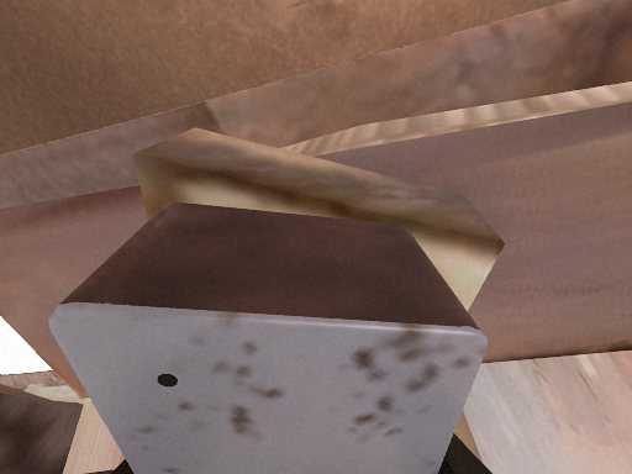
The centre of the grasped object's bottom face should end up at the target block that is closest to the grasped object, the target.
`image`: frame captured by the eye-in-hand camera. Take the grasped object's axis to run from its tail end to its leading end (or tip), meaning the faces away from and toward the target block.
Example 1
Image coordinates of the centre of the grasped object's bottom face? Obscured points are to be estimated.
[296, 378]

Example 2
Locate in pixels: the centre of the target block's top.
[300, 361]

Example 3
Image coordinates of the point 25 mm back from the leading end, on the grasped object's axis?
[295, 463]

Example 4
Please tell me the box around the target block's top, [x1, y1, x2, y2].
[132, 159, 520, 462]

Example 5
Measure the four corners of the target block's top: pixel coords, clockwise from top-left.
[132, 159], [520, 215], [383, 462], [189, 434]

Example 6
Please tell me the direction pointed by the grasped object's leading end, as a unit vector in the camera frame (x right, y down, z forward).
[-0.05, -0.47, 0.88]

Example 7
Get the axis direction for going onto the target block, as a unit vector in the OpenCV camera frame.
[0.08, -0.52, 0.85]

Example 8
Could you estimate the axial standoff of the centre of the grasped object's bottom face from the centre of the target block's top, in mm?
10.0 mm

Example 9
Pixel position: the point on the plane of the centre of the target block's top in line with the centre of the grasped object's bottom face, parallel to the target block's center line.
[300, 353]

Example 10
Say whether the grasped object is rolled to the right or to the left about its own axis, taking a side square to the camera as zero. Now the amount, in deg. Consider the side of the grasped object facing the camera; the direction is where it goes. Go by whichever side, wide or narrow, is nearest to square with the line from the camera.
left, 2 deg

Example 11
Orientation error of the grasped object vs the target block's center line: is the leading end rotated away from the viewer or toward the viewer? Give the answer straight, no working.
away

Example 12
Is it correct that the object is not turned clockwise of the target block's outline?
Yes

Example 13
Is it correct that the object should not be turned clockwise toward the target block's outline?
No

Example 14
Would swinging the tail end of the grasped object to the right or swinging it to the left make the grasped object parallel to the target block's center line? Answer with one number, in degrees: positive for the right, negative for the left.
-7

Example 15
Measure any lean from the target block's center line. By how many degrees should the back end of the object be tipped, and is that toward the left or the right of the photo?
7°, toward the left.

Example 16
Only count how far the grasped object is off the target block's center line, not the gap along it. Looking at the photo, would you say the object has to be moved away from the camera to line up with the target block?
Yes

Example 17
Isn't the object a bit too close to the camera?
Yes

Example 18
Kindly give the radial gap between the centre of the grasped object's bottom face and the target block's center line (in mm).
4.4 mm
